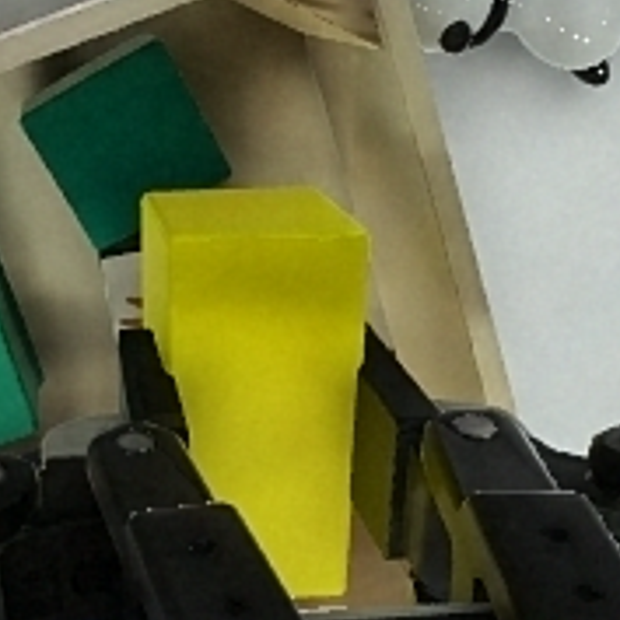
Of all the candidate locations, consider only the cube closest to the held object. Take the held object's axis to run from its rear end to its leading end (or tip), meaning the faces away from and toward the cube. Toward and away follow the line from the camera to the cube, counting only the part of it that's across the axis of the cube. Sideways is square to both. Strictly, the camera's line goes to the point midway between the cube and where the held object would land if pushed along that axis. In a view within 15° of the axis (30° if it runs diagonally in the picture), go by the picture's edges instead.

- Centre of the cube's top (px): (193, 319)
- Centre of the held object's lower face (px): (226, 356)
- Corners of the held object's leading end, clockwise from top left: (141, 191), (317, 185), (301, 504), (143, 510)
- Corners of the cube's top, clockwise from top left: (98, 257), (262, 225), (284, 378), (127, 408)
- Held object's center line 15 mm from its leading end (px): (241, 392)
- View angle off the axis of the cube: 20 deg
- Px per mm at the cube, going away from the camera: 5.0
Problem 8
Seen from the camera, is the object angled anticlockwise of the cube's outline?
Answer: No
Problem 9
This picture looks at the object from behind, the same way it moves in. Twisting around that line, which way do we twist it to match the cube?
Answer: Counterclockwise.
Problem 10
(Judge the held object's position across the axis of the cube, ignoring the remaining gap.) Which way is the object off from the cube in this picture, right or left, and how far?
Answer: Right, 2.5 mm
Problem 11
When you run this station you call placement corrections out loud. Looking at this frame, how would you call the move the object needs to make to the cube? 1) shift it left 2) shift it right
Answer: 1
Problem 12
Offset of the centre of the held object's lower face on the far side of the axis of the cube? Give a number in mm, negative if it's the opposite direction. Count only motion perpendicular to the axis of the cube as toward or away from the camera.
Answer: 2.7
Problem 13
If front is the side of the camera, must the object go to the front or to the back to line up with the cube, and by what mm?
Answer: To the front, 2.7 mm.
